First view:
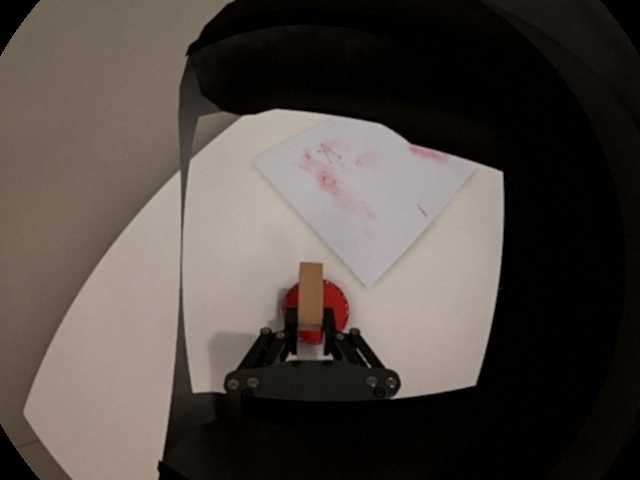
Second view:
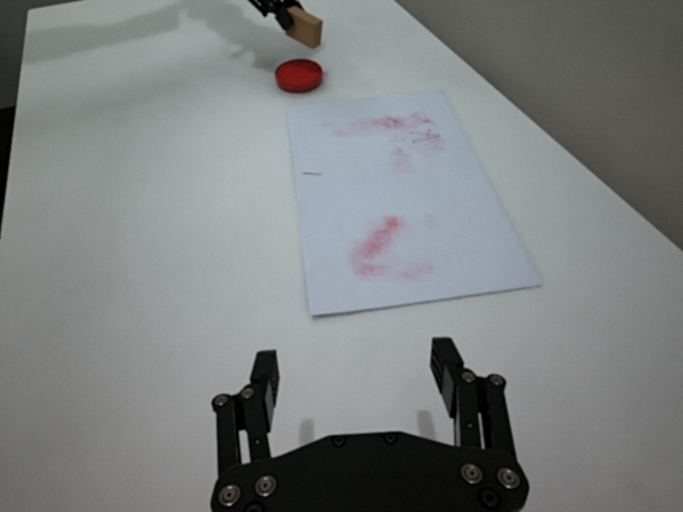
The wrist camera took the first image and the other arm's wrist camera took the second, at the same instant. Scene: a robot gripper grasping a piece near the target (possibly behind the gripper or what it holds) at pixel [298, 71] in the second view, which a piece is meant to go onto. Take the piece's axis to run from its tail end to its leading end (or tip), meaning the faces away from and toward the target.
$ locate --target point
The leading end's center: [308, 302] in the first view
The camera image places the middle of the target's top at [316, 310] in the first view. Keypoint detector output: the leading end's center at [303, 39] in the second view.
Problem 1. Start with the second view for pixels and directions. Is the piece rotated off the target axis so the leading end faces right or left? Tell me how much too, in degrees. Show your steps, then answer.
Leading end at [303, 39]
20 mm back along its center line: [303, 23]
If it were straight, that would be at [301, 23]
The difference has a component of 2.7 px right
At about 0.82 px/mm, that's 2.7 / 0.82 = 3.3 mm
Its tail end leans asin(3.3 / 20) = 9° that way, so its leading end points left
=> 9° left

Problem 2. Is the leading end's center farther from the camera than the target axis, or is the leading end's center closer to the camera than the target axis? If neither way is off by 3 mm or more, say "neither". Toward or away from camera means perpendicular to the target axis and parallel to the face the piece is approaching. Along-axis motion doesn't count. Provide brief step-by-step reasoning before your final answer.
Leading end at [303, 39], target at [298, 71]
Gap along the axis ≈ 36.5 mm
Pushed straight on, it lands at [305, 67]
Its miss has a component of 3.0 px farther from the camera
Scale that way ≈ 0.41 px/mm
Offset = 3.0 / 0.41 = 7.3 mm
=> farther

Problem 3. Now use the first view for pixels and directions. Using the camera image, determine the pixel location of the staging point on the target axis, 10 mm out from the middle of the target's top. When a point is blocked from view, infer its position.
[318, 309]

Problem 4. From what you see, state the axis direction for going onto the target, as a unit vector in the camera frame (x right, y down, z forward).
[-0.18, 0.35, 0.92]

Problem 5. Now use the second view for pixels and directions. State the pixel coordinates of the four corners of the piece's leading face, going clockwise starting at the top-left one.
[285, 34], [293, 30], [321, 45], [312, 49]

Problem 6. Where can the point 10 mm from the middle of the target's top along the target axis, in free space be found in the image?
[297, 64]

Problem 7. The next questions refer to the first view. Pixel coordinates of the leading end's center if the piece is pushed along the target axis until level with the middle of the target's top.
[303, 307]

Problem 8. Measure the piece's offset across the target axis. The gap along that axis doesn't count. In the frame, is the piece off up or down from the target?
up

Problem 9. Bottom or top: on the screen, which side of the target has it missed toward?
top
